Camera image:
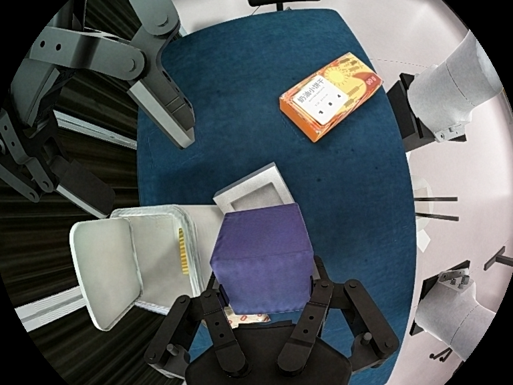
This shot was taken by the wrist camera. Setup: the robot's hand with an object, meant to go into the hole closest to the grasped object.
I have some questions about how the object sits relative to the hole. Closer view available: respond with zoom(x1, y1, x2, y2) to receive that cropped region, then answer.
zoom(150, 60, 380, 290)
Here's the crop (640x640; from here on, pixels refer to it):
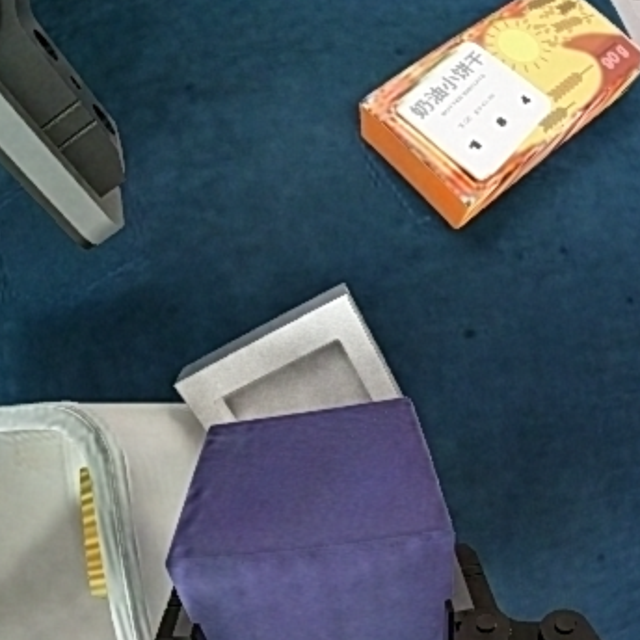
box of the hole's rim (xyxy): [212, 337, 400, 504]
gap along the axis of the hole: 74.9 mm
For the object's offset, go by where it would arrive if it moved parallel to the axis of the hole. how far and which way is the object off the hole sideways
5.8 mm right
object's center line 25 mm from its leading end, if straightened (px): (325, 536)
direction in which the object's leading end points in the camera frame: [0.03, -0.40, 0.92]
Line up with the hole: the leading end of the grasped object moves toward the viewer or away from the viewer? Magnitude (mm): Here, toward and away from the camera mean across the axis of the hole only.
14.5 mm away
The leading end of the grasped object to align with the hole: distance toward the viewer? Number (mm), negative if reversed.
-14.5
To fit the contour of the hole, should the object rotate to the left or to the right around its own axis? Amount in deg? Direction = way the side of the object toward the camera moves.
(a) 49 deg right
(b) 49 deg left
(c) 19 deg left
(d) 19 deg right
c
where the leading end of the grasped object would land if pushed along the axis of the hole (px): (320, 403)
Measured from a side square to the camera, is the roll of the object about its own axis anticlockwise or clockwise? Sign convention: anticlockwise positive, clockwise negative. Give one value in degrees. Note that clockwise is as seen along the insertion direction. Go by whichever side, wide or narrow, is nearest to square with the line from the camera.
7
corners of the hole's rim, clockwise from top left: (212, 401), (338, 337), (400, 453), (284, 504)
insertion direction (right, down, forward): [0.02, -0.39, 0.92]
